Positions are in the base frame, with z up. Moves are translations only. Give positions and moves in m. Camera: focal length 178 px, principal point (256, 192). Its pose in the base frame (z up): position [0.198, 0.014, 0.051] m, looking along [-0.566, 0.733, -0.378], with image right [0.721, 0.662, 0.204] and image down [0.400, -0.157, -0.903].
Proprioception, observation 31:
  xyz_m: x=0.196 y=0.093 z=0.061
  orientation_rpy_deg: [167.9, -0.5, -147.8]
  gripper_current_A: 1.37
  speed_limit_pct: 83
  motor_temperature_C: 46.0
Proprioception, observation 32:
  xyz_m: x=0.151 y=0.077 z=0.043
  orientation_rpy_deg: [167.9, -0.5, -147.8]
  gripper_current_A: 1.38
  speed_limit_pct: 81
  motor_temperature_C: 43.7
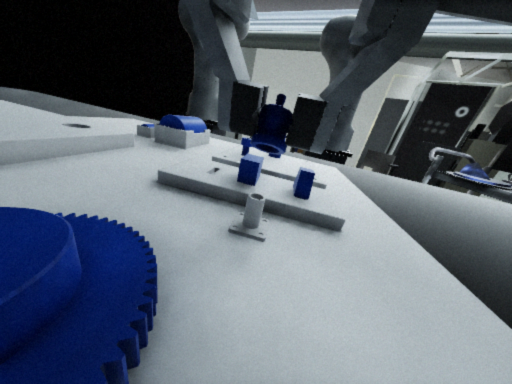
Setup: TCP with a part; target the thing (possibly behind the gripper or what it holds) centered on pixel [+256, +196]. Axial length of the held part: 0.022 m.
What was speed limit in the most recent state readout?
81%

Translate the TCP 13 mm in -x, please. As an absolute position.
x=0.138 y=0.077 z=0.043

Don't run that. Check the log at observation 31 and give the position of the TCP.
x=0.196 y=0.093 z=0.061
